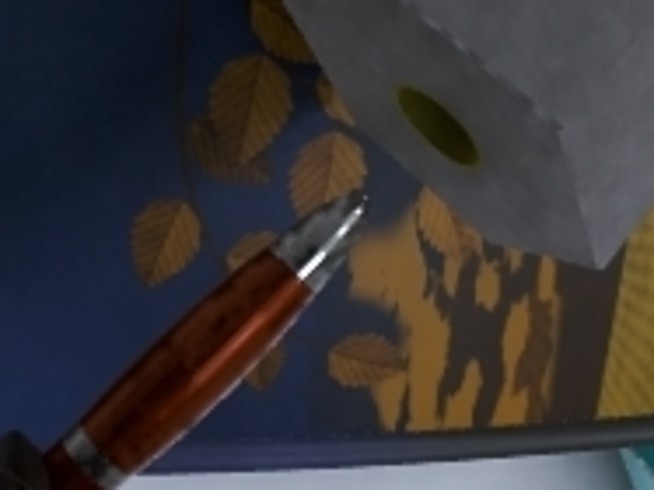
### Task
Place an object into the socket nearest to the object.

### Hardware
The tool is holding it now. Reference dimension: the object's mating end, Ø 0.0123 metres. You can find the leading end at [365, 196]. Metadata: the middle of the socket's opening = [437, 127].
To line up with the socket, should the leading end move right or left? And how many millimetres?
right, 1 mm
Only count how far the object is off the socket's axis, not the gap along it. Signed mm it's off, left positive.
1 mm
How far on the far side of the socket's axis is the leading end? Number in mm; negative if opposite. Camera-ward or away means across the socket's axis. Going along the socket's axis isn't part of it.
5
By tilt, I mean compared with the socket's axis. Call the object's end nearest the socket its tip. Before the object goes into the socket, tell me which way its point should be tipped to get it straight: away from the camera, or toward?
Away
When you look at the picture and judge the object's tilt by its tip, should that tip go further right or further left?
The tip should go further left.
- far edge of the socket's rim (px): [426, 139]
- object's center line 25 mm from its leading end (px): [242, 316]
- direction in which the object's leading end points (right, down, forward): [0.70, -0.70, -0.14]
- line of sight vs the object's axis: 84 degrees
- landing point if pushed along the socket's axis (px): [425, 132]
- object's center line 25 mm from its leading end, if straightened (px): [246, 320]
